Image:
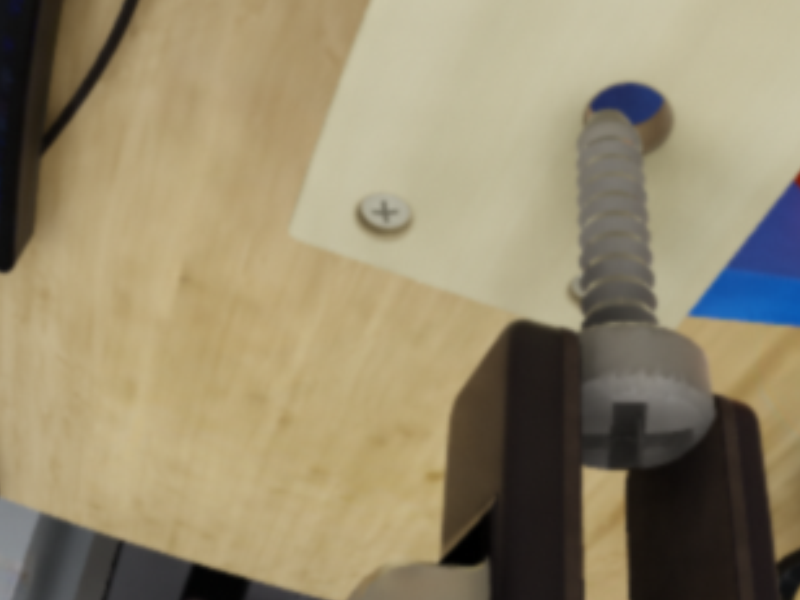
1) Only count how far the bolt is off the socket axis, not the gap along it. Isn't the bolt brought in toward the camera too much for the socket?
Yes
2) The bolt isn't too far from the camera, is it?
No, it isn't.
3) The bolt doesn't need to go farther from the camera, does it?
Yes, it does.
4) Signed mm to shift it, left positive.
-3.0 mm
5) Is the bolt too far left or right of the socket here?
left
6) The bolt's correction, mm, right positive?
3.0 mm
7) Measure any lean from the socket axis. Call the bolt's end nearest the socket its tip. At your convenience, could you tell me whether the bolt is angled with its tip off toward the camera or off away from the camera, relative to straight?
Toward
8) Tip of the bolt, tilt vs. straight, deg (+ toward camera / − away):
10°
